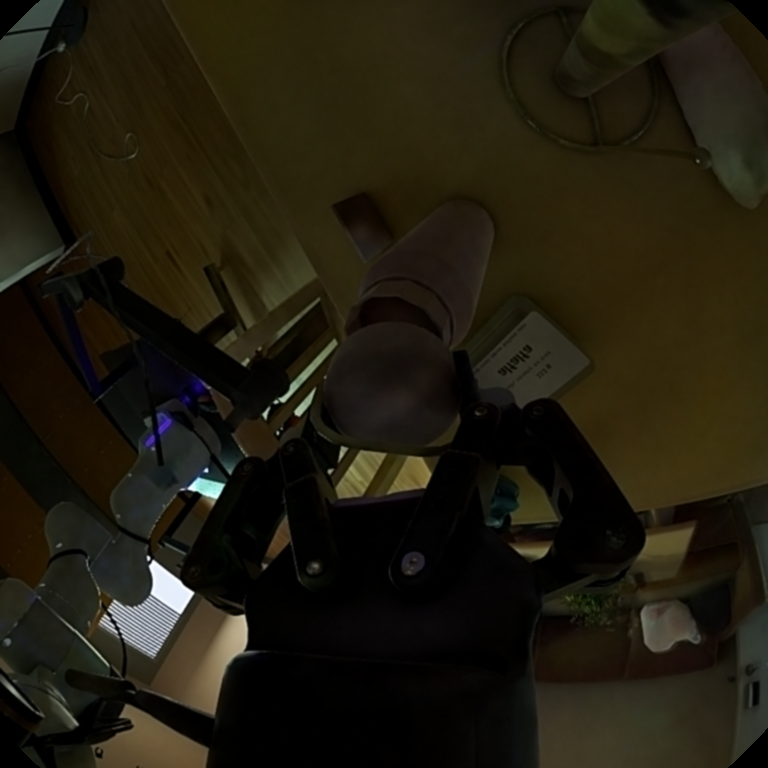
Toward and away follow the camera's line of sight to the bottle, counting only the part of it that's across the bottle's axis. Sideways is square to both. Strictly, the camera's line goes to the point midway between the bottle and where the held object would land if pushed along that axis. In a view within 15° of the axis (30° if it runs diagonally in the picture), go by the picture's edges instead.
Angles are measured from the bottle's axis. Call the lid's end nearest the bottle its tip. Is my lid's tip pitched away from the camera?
Yes.
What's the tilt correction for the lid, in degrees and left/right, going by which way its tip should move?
13° right
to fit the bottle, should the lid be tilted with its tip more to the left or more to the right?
right
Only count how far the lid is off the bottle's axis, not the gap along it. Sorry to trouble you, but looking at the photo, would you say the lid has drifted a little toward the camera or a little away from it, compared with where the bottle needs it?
away
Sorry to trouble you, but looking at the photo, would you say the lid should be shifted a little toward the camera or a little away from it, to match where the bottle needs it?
toward
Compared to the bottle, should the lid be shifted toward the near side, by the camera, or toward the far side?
Toward the near side, 3 mm.
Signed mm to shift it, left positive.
9 mm
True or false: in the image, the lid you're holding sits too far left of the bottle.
False
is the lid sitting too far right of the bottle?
yes
